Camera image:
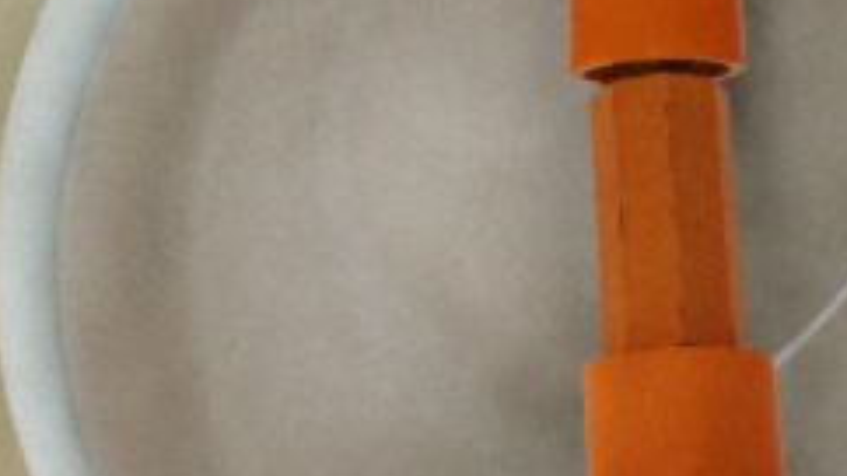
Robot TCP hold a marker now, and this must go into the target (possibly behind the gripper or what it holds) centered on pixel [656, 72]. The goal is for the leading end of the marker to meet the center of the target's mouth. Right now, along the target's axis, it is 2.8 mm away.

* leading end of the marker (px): (658, 95)
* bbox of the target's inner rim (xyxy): [582, 59, 732, 84]
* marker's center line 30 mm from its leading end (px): (679, 396)
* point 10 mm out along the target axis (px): (659, 171)
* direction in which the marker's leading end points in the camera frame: [-0.01, -0.96, 0.29]
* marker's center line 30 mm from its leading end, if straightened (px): (667, 401)
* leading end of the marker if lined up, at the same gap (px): (657, 100)
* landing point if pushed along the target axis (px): (657, 67)
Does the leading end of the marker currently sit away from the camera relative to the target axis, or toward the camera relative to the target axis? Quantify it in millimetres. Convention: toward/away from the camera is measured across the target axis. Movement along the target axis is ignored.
toward, 2.9 mm
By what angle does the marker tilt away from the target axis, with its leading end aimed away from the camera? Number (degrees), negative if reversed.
10
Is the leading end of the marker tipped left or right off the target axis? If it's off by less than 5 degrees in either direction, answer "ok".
ok
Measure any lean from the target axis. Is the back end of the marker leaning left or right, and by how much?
Right, 2°
